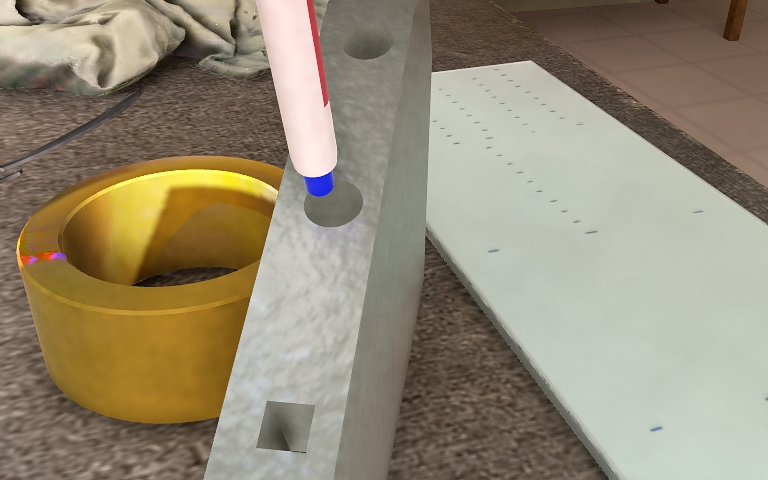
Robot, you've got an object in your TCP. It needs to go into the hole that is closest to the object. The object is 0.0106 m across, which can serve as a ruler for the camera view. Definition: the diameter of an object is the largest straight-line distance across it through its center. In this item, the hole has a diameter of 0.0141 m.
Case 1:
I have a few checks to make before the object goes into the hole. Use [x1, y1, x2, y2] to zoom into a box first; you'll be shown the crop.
[210, 50, 420, 260]
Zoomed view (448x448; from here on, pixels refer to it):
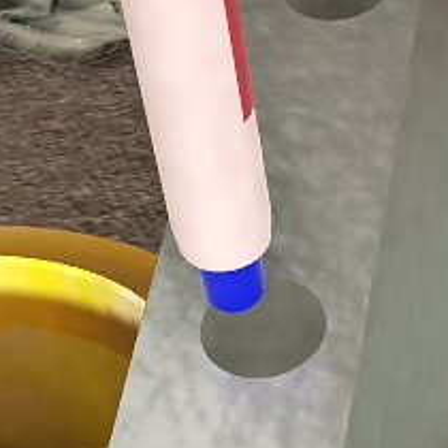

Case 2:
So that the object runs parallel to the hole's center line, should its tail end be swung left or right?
left

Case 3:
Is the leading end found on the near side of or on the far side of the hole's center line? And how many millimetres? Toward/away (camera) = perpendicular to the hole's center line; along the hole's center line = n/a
far side, 3 mm

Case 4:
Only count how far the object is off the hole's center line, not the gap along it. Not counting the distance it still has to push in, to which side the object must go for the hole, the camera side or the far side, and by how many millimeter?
To the camera side, 3 mm.
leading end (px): [235, 294]
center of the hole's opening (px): [263, 326]
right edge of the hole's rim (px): [325, 312]
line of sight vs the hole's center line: 38.7°
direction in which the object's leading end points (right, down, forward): [0.08, 0.65, 0.76]
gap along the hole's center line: 3 mm
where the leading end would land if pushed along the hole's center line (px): [239, 310]
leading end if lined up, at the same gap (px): [259, 311]
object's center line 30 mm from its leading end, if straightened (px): [189, 98]
